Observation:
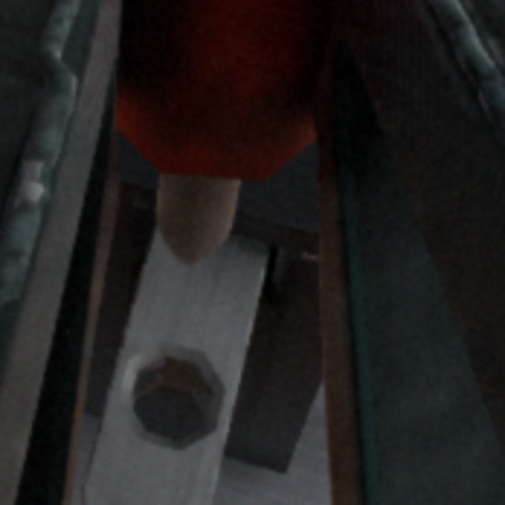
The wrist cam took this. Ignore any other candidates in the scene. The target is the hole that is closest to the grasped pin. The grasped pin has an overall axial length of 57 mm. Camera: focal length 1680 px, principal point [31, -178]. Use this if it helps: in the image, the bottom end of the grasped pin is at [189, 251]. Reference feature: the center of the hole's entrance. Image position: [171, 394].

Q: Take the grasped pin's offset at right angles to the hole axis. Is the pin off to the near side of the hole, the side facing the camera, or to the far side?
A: far
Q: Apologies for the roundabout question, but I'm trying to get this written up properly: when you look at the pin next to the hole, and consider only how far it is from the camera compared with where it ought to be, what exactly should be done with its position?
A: Move it closer to the camera
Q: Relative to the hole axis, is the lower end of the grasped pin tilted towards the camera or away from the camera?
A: towards
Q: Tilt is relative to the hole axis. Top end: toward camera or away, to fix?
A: toward
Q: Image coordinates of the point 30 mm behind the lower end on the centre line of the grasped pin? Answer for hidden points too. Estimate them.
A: [218, 51]
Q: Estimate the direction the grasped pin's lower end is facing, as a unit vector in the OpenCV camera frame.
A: [0.01, 0.61, 0.79]
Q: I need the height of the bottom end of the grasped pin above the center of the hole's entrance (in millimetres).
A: 28.3 mm
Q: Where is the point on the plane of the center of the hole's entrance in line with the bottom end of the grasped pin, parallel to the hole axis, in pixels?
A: [173, 362]
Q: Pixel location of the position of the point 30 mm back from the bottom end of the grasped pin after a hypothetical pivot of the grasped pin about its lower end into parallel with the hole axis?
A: [213, 77]
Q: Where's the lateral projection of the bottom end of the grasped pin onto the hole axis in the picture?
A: [187, 286]
